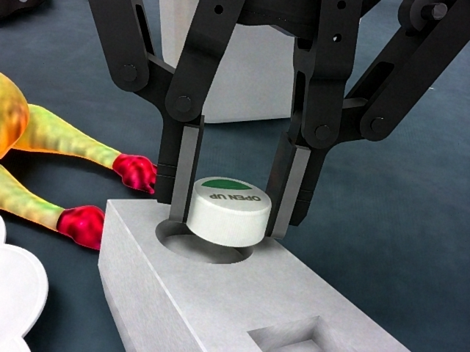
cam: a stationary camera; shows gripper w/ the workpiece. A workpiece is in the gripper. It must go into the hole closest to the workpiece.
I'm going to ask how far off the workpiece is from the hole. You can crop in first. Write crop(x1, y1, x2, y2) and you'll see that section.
crop(120, 110, 320, 310)
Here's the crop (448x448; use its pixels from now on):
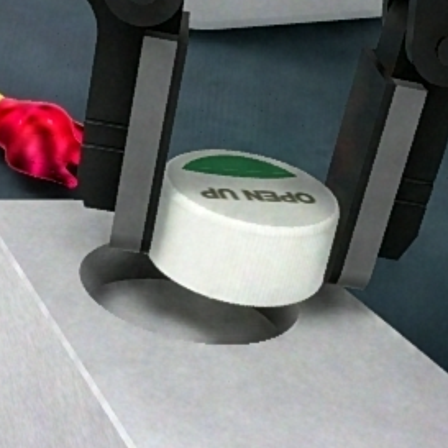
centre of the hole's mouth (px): (191, 285)
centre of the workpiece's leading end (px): (235, 256)
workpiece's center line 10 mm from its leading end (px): (247, 206)
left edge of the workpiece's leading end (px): (146, 236)
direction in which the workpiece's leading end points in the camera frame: [-0.22, 0.91, 0.35]
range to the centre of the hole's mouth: 15.1 cm
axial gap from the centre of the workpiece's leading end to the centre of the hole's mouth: 3 mm
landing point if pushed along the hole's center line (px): (231, 273)
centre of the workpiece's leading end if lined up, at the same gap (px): (194, 268)
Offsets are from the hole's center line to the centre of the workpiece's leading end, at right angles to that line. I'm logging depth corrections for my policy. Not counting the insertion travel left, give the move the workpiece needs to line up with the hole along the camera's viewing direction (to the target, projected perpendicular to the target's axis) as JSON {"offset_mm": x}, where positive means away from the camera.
{"offset_mm": -8}
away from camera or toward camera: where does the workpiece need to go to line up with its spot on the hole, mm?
toward camera, 8 mm
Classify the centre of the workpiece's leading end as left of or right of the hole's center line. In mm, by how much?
right, 6 mm
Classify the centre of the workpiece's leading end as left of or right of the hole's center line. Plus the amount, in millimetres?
right, 6 mm
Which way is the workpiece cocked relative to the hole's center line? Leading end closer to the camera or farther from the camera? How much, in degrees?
farther, 4°
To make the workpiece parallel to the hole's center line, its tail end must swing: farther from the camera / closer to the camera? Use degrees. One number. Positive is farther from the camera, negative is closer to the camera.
4
